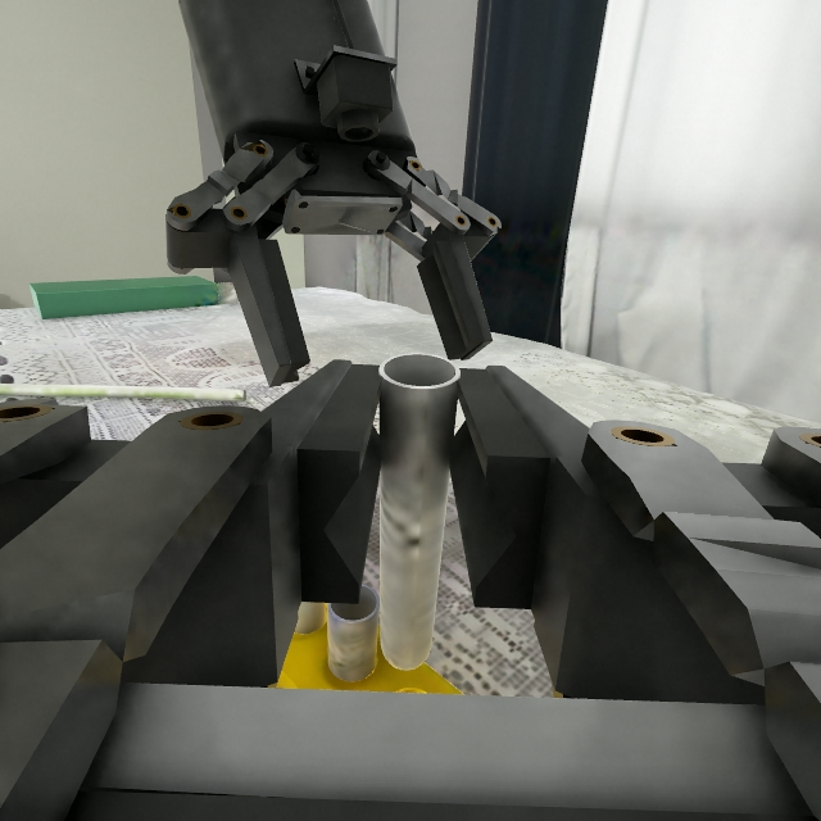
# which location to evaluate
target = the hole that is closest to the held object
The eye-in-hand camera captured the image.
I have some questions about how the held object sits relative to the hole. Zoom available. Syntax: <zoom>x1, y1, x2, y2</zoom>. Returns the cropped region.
<zoom>220, 470, 520, 770</zoom>
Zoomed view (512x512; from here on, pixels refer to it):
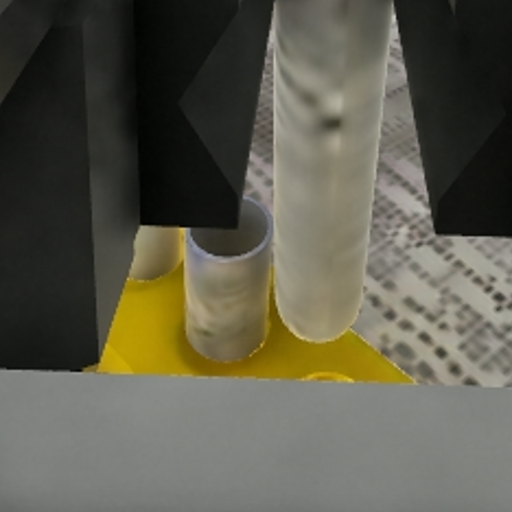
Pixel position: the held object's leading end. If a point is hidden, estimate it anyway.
(317, 311)
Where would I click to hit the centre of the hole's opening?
(327, 414)
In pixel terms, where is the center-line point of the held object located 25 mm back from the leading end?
(322, 222)
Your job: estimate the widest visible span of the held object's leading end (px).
72 px
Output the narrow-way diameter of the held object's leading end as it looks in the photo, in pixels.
68 px
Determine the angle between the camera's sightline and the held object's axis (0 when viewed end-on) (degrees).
32°
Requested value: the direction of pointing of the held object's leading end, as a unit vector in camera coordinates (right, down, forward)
[-0.04, 0.86, 0.51]
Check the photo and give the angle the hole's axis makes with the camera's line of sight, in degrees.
35°
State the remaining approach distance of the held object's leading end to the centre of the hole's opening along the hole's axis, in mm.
17.8 mm
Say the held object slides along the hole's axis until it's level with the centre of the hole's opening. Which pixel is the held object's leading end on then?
(313, 379)
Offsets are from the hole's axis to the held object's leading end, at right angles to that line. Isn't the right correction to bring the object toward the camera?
Yes
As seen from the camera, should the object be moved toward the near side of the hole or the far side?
near
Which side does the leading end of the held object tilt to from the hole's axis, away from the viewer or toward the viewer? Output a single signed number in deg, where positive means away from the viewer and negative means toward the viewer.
8
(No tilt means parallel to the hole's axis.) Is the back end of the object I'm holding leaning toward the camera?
Yes.
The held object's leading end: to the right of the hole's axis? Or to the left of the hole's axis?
left
